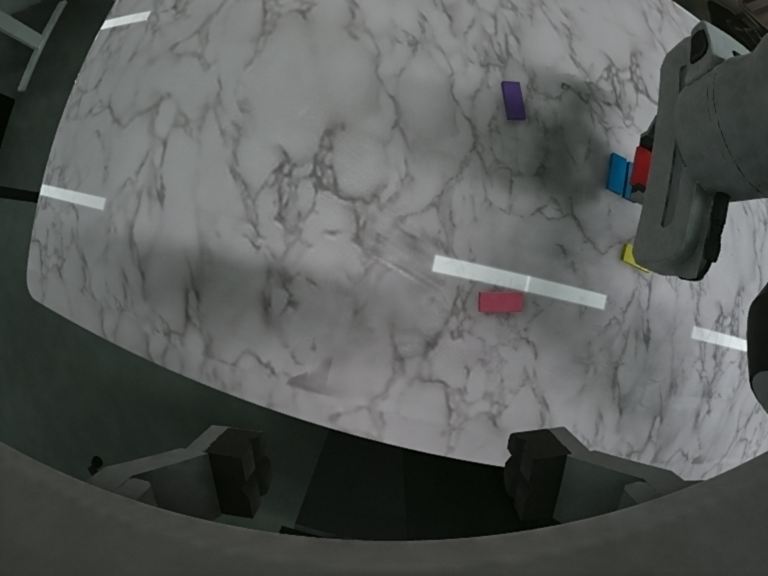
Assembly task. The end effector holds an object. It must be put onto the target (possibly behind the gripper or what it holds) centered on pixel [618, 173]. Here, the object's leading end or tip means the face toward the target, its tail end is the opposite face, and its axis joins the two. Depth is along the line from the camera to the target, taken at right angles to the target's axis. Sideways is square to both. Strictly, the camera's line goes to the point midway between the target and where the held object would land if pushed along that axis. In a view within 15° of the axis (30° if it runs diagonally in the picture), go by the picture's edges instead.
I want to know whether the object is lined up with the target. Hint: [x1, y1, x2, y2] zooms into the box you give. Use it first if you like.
[580, 140, 680, 240]
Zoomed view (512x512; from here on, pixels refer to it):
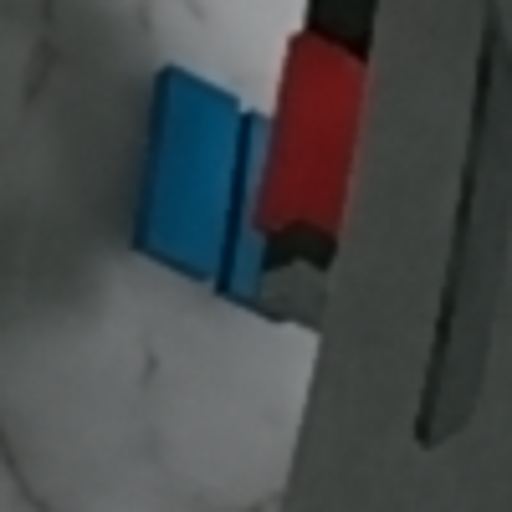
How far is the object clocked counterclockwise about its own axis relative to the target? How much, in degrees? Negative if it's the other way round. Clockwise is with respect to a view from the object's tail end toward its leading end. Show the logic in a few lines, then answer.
Across its leading end, its midline runs from [283, 251] to [323, 54]
Matched to the target, that would run from [286, 253] to [320, 52]
So it's rolled about 3° clockwise
Answer: -3
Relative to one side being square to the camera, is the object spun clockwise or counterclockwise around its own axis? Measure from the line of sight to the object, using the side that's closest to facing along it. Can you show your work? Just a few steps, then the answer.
Across its leading end, its midline runs from [283, 251] to [323, 54]
Square to the camera, that would run from [331, 259] to [275, 44]
So it's rolled about 35° clockwise
Answer: clockwise
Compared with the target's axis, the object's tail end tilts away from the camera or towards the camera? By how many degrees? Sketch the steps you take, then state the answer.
If it were straight, the object would be seen about 42° from end-on
It's seen about 40° from end-on
Its tail end leans 42 - 40 = 2° towards the camera, so its leading end points away from the camera
Answer: 2° towards
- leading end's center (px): [304, 151]
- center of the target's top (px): [196, 169]
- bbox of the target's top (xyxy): [145, 60, 243, 280]
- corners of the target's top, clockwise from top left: [171, 60], [243, 96], [218, 280], [145, 245]
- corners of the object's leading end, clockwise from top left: [288, 32], [358, 76], [318, 272], [247, 230]
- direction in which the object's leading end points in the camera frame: [0.03, -0.15, 0.99]
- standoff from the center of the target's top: 37.0 mm
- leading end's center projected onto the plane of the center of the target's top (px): [202, 188]
